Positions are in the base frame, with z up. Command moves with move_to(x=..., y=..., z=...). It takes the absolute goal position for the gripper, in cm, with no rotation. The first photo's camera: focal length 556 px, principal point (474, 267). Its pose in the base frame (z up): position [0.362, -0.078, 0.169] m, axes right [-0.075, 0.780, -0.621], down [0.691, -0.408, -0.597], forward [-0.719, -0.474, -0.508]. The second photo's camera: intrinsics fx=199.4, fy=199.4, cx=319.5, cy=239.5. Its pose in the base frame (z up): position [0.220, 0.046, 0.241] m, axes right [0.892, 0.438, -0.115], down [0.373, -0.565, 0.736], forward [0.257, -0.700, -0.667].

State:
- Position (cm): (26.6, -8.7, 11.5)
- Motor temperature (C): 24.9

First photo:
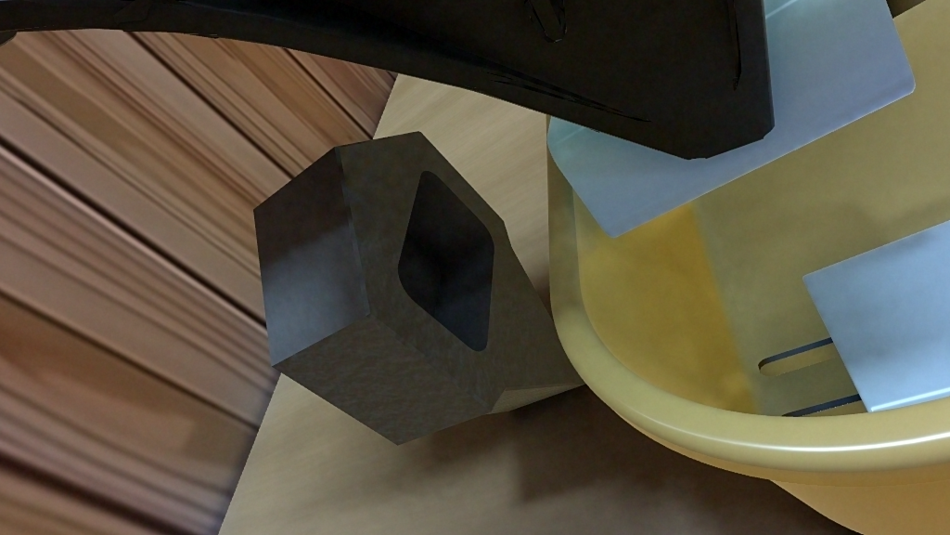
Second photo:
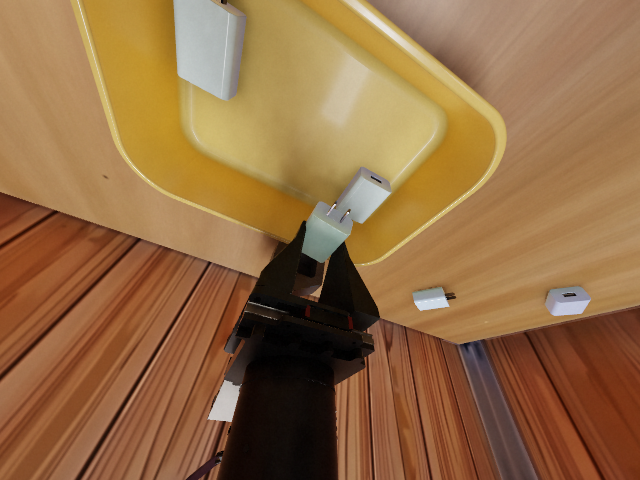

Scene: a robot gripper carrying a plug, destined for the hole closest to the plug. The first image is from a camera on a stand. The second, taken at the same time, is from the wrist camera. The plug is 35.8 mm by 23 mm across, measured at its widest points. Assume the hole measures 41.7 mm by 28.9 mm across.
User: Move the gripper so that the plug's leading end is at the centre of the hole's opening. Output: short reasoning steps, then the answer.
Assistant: Now at (26.6, -8.7, 11.5)
Move by (0.2, -3.7, -0.5)
x: 26.6 + 0.2 = 26.8
y: -8.7 - 3.7 = -12.4
z: 11.5 - 0.5 = 11.0
Answer: move_to(x=26.8, y=-12.4, z=11.0)

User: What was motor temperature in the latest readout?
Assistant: 24.9 C
